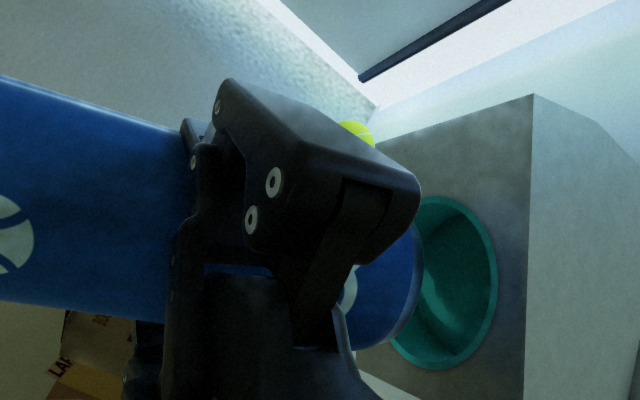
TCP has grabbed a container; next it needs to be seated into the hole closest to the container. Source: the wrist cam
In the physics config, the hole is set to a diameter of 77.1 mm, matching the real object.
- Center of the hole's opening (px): (425, 278)
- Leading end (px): (383, 275)
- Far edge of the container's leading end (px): (352, 273)
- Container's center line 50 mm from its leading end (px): (288, 253)
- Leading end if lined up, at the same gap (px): (388, 275)
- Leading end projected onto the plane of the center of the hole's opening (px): (420, 279)

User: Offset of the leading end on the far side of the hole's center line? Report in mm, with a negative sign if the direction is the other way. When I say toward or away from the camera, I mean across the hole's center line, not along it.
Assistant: 4

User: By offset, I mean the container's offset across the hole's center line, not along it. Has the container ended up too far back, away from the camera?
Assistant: Yes

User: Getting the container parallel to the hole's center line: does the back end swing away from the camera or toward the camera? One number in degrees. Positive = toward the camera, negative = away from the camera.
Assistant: 5

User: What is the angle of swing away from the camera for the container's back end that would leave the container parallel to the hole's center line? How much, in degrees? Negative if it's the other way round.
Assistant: -5
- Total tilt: 8°
